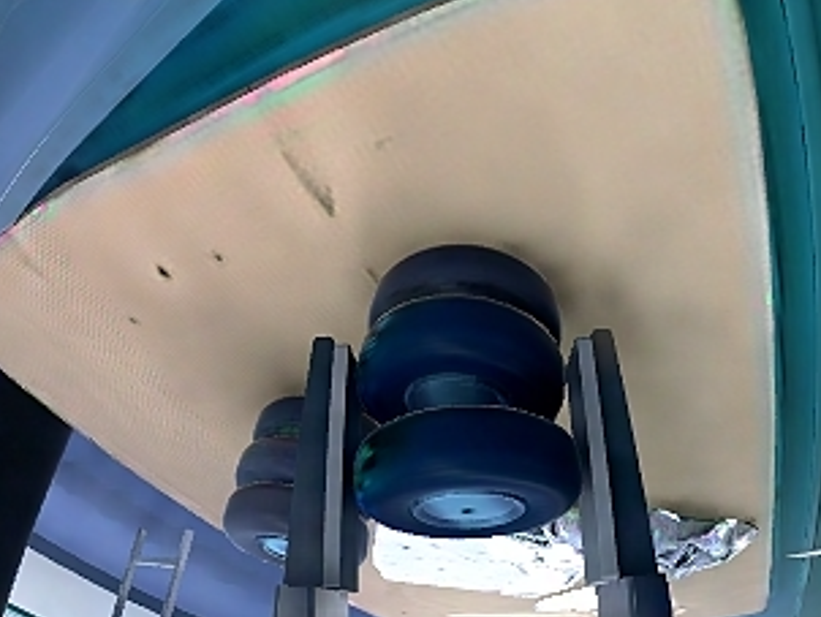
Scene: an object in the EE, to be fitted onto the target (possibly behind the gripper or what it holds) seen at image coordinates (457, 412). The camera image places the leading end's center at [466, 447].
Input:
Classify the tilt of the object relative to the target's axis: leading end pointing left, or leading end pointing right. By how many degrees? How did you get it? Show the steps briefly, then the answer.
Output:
Leading end at [466, 447]
10 mm back along its center line: [468, 494]
If it were straight, that would be at [462, 492]
The difference has a component of 6.0 px right
At about 5.24 px/mm, that's 6.0 / 5.24 = 1.1 mm
Its tail end leans asin(1.1 / 10) = 6° that way, so its leading end points left
So: Left, 6°

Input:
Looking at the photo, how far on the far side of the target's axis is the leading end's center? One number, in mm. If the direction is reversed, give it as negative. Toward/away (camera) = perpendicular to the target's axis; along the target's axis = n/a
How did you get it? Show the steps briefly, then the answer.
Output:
Leading end at [466, 447], target at [457, 412]
Gap along the axis ≈ 7.2 mm
Pushed straight on, it lands at [469, 417]
Its miss has a component of 3.7 px away from the camera
Scale that way ≈ 2.55 px/mm
Offset = 3.7 / 2.55 = 1.5 mm
So: 1.5

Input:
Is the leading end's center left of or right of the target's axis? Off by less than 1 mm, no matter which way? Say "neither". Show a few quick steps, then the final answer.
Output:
Leading end at [466, 447], target at [457, 412]
Gap along the axis ≈ 7.2 mm
Pushed straight on, it lands at [469, 417]
Its miss has a component of 12.2 px right
Scale that way ≈ 4.88 px/mm
Offset = 12.2 / 4.88 = 2.5 mm
So: Right

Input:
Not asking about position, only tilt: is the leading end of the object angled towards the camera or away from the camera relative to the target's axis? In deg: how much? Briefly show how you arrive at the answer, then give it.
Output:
Leading end at [466, 447]
10 mm back along its center line: [468, 494]
If it were straight, that would be at [462, 492]
The difference has a component of 1.6 px away from the camera
At about 2.13 px/mm, that's 1.6 / 2.13 = 0.8 mm
Its tail end leans asin(0.8 / 10) = 5° that way, so its leading end points towards the camera
So: Towards, 5°
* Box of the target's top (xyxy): [362, 353, 553, 457]
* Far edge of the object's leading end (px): [461, 483]
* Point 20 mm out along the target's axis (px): [448, 501]
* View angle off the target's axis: 58°
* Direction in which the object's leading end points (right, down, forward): [-0.05, -0.76, 0.65]
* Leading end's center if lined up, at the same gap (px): [454, 442]
